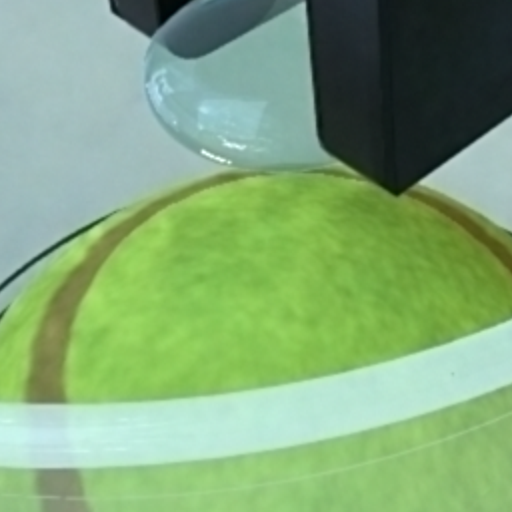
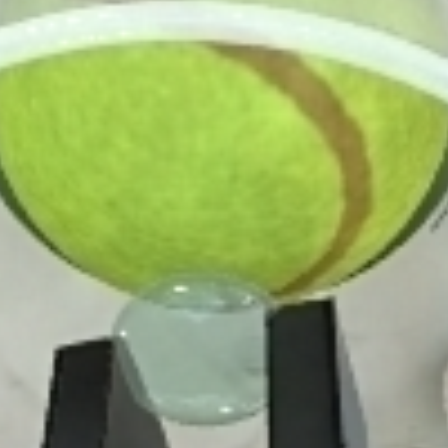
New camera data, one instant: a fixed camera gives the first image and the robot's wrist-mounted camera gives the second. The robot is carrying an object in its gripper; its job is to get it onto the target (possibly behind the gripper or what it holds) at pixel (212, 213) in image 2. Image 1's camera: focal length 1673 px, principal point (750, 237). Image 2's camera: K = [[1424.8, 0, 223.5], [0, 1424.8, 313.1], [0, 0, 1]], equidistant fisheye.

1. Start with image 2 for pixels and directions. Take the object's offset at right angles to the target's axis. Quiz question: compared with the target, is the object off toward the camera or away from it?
Away from it

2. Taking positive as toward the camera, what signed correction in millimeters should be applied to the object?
+3.9 mm

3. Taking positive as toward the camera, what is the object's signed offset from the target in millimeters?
-3.9 mm
